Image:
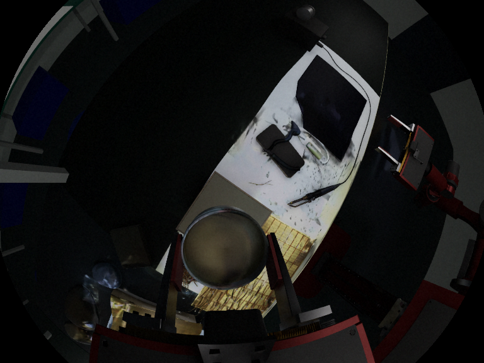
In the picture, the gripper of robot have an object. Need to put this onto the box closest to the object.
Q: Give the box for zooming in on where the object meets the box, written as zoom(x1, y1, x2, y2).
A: zoom(130, 90, 320, 280)
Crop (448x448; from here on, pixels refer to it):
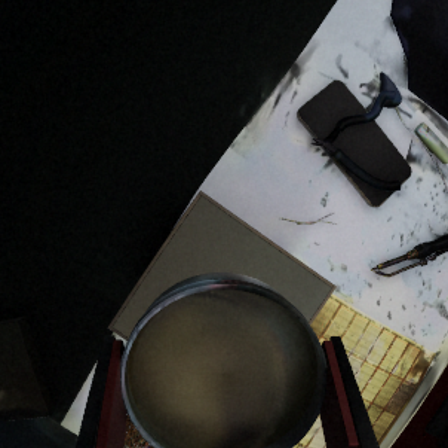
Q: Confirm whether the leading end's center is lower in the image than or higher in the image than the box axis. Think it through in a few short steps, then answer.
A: Leading end at (221, 358), box at (222, 309)
Gap along the axis ≈ 162.0 mm
Pushed straight on, it lands at (212, 289)
Its miss has a component of 20.5 px toward the top of the picture
Scale that way ≈ 1.24 px/mm
Offset = 20.5 / 1.24 = 16.5 mm
Final answer: higher
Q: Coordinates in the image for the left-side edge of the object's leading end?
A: (133, 358)
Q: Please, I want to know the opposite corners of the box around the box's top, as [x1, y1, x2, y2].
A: [106, 189, 337, 414]
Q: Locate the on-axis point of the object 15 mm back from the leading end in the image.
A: (223, 372)
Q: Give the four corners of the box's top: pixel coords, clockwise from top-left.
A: (200, 189), (337, 286), (245, 414), (106, 327)
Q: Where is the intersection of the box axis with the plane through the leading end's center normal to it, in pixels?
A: (243, 395)
